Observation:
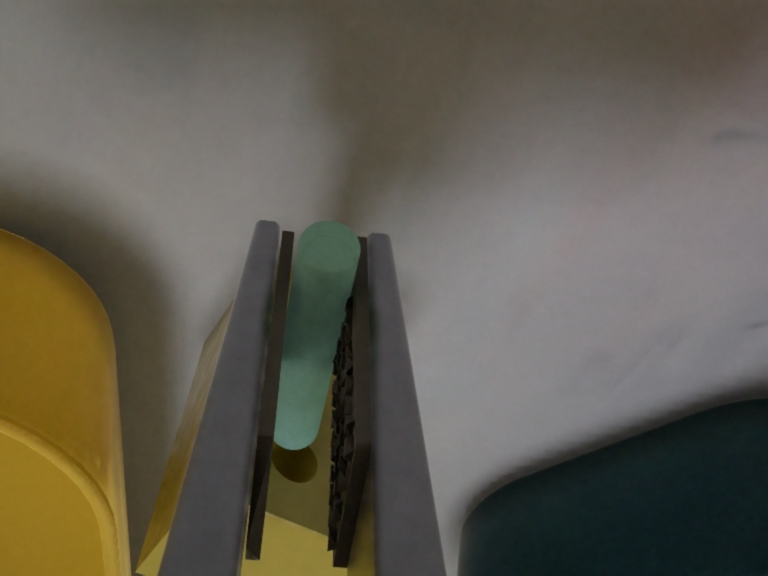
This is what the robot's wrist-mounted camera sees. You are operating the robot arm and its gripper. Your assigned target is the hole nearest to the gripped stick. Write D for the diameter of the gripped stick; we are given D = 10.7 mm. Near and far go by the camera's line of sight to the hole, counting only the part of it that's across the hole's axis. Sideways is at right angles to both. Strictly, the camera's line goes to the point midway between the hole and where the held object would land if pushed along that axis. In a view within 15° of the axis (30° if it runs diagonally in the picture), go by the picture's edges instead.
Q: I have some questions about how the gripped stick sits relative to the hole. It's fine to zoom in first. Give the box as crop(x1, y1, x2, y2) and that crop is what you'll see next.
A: crop(210, 290, 430, 510)
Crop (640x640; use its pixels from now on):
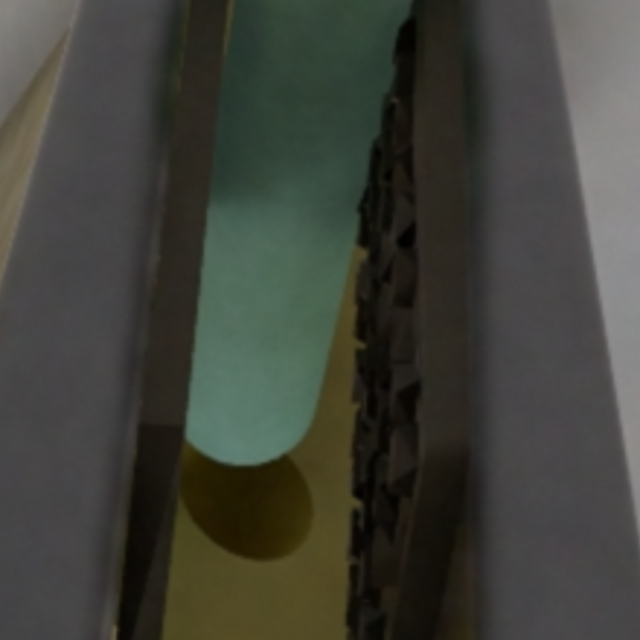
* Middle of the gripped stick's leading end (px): [243, 397]
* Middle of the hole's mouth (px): [246, 493]
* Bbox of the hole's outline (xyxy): [177, 427, 313, 560]
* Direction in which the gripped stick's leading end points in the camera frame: [-0.16, 0.49, 0.86]
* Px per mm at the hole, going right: 13.4
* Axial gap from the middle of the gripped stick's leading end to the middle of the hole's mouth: 5.8 mm
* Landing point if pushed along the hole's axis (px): [207, 439]

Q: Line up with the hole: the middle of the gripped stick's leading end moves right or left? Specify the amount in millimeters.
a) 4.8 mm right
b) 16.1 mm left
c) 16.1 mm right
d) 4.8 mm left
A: a

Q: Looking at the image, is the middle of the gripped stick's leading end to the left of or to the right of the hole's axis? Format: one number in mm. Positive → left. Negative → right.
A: 4.8

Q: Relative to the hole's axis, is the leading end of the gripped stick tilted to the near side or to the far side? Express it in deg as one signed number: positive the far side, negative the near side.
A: 25.6

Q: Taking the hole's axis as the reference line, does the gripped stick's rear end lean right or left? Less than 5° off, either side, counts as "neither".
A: Left

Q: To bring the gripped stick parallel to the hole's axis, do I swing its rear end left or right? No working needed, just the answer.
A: Right

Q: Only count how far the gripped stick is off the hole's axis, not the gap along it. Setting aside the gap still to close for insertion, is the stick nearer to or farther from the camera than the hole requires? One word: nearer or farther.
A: farther

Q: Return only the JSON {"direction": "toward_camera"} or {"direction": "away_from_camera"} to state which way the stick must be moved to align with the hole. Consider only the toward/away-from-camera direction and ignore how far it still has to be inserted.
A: {"direction": "toward_camera"}
